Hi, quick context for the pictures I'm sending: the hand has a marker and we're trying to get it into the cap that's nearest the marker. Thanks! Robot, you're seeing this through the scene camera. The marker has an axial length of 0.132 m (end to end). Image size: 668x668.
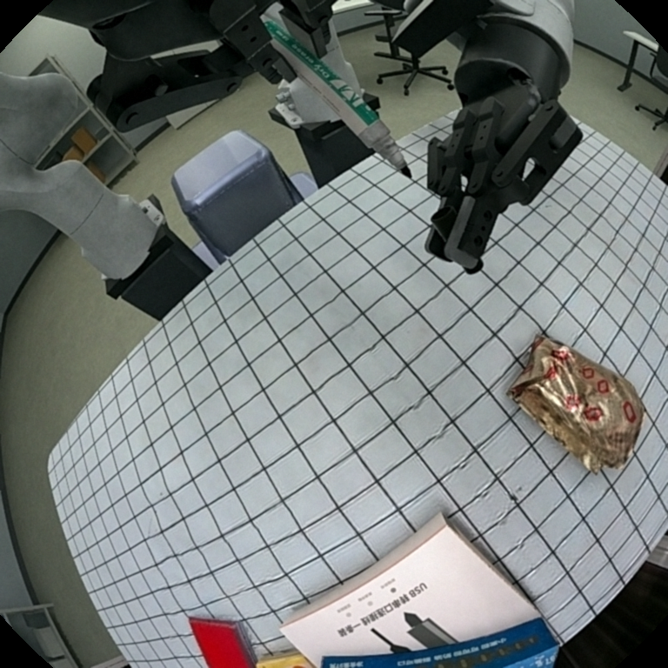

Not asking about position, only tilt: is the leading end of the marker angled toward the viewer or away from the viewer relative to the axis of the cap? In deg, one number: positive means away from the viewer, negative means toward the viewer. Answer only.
-2
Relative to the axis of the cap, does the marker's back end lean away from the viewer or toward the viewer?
away
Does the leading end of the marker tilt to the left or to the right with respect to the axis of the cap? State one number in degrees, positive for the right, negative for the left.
1
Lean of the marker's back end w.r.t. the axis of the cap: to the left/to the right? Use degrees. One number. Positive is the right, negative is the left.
-1
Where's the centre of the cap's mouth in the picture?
(441, 213)
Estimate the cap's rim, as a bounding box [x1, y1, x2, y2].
[432, 206, 450, 219]
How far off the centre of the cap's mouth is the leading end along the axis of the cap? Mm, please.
26.7 mm
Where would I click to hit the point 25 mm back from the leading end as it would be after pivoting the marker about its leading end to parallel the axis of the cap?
(383, 142)
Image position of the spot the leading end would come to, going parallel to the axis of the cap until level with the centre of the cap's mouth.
(437, 214)
